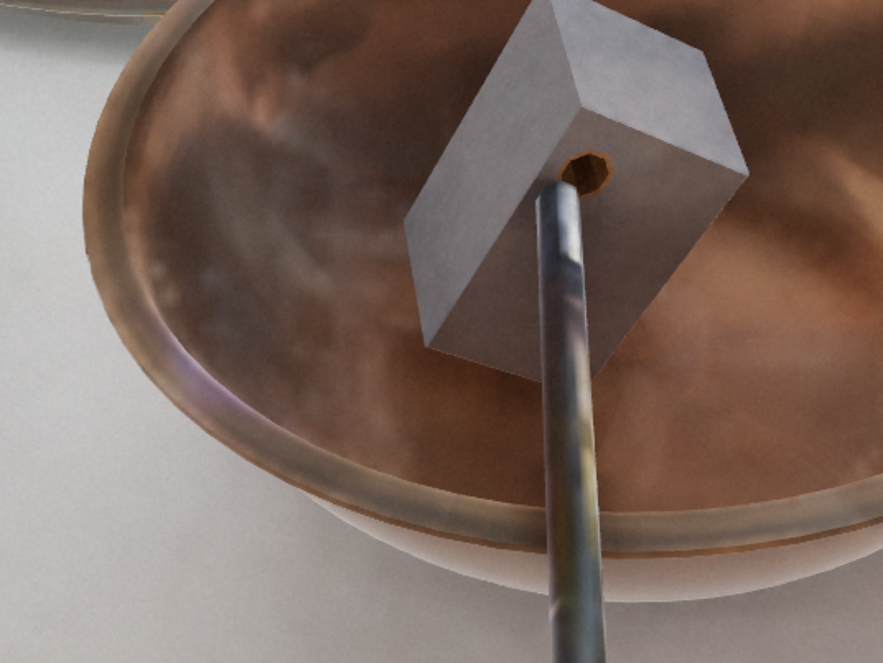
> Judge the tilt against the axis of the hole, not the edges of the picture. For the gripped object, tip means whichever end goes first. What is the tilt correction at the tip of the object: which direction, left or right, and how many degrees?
Left, 5°

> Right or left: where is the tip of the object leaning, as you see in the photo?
right

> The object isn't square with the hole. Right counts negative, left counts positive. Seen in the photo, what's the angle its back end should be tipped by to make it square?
-5°

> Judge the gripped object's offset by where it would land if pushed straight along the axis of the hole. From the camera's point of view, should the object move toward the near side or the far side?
Toward the near side.

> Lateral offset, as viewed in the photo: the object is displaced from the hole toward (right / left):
Left

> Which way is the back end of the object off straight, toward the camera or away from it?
Toward the camera, by 14°.

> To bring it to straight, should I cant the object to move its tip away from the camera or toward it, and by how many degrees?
Tip toward the camera, 14°

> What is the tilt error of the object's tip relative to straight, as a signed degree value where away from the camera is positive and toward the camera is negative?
+14°
